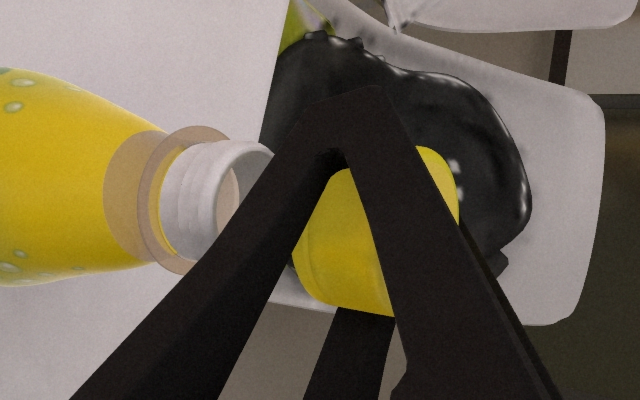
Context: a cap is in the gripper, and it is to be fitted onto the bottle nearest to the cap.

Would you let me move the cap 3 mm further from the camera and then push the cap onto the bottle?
Not yet. That move goes the wrong way. Move the cap 3 mm nearer to the camera. Then slide it straight on.
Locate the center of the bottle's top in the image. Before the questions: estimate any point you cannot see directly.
x=254, y=208
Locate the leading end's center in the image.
x=340, y=220
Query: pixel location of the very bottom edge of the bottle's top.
x=245, y=271
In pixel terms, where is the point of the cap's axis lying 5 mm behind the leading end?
x=362, y=224
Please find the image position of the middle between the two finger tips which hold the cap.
x=383, y=151
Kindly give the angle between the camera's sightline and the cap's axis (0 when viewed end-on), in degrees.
55.8
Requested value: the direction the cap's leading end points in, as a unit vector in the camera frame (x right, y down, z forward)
[-0.80, -0.11, 0.59]
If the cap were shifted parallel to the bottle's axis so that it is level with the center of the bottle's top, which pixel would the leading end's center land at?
x=262, y=210
